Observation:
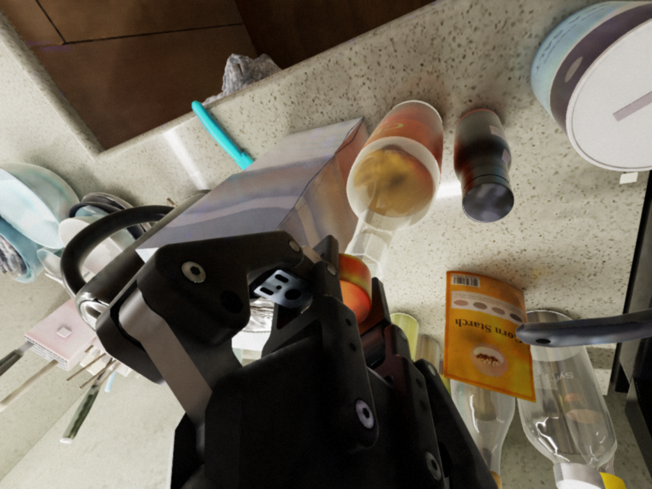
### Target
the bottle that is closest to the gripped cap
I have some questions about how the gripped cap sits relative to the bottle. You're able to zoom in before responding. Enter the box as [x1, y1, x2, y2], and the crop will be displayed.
[270, 210, 400, 340]
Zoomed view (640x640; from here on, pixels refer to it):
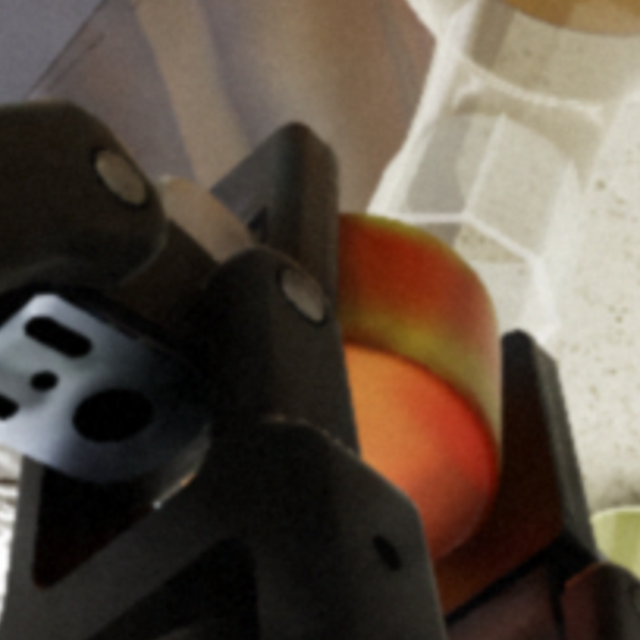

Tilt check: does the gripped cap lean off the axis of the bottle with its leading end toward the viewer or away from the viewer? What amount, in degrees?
10.5° away

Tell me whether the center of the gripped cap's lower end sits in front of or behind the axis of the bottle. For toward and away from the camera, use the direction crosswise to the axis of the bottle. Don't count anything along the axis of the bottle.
In front

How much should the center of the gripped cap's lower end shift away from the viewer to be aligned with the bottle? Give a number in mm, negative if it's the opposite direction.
+3

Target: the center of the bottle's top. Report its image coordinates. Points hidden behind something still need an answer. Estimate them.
(450,294)

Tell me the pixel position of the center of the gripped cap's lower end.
(357,328)

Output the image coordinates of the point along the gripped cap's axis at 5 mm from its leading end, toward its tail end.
(352,356)

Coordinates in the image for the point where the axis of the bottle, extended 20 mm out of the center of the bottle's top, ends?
(405,419)

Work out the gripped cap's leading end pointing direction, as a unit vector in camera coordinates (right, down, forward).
[0.15, -0.50, 0.85]

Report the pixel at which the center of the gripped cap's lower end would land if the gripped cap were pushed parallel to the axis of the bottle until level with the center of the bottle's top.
(389,251)
